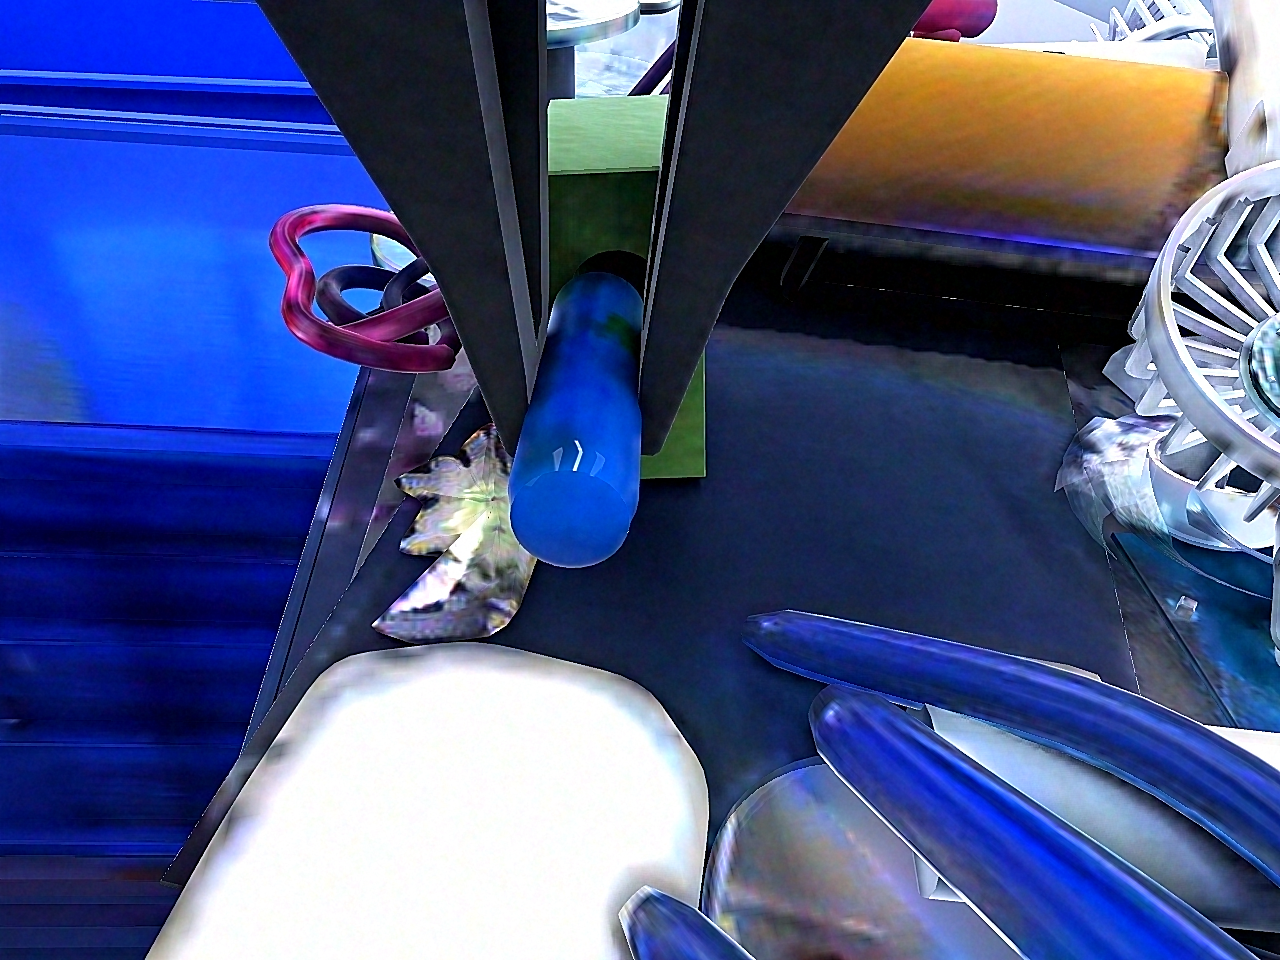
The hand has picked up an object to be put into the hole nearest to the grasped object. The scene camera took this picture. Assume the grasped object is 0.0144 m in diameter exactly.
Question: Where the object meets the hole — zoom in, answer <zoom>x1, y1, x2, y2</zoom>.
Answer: <zoom>400, 140, 840, 580</zoom>
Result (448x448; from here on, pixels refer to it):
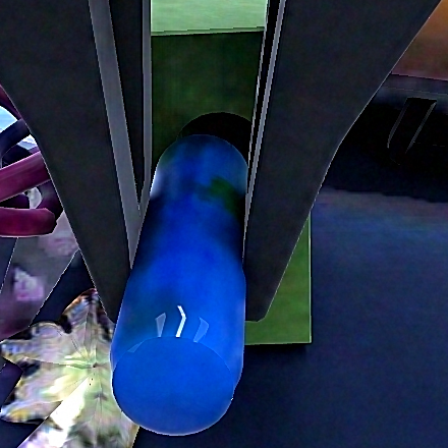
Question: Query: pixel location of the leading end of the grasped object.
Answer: (203, 174)
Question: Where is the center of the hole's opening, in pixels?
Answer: (221, 158)
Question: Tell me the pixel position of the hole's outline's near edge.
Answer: (225, 112)
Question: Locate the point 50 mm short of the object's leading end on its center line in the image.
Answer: (178, 354)
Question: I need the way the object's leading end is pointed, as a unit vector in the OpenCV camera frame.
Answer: [0.02, -0.54, 0.84]
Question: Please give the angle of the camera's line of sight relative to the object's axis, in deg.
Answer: 22.9°
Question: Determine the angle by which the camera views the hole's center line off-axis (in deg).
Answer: 25.7°
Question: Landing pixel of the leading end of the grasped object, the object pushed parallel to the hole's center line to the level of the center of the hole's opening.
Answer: (203, 169)
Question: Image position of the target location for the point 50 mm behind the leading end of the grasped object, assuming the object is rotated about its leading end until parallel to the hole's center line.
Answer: (182, 379)
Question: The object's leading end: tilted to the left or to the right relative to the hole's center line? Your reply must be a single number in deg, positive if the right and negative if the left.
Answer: 0.7
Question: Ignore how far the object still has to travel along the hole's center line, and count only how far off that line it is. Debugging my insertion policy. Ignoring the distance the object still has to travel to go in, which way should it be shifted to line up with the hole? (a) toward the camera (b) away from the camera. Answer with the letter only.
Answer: a
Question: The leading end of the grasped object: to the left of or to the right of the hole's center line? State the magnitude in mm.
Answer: Left, 2.5 mm
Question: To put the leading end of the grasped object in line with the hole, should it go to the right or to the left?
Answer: Right
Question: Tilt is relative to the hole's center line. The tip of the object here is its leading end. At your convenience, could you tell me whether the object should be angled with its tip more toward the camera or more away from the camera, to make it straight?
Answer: Toward
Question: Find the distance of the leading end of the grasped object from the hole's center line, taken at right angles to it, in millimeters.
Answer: 3.2 mm
